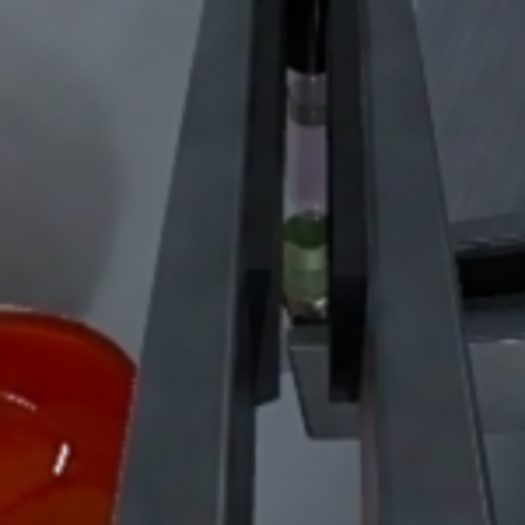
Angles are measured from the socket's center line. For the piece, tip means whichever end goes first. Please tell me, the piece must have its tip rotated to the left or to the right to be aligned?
To the right.
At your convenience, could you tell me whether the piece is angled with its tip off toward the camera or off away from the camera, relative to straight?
Away
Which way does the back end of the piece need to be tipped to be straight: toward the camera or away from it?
The back end needs to be tipped away from the camera.
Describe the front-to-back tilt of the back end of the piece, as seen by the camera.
Leaning toward the camera
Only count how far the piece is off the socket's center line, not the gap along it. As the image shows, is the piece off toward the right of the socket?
Yes
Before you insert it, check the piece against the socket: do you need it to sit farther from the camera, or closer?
Closer
